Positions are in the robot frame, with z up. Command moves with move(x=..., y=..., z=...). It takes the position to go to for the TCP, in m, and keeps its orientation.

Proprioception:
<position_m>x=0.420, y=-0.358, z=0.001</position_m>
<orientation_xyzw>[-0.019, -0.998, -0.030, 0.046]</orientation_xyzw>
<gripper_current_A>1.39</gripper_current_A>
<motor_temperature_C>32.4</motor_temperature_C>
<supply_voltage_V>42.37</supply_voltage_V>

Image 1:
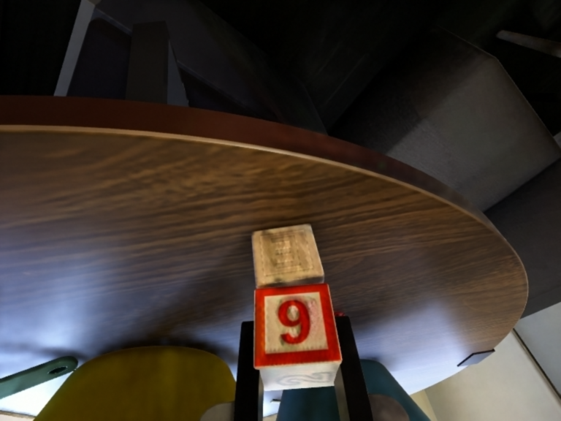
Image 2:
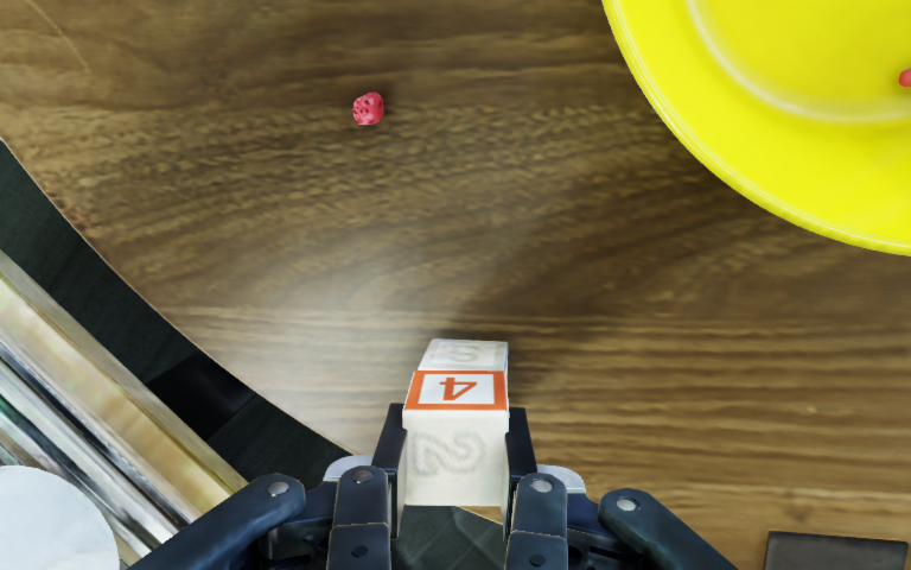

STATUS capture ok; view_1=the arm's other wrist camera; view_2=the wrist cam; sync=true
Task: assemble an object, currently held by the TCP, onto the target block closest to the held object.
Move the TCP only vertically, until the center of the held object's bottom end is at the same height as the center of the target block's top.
move(x=0.420, y=-0.358, z=-0.001)
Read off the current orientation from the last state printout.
[-0.019, -0.998, -0.030, 0.046]
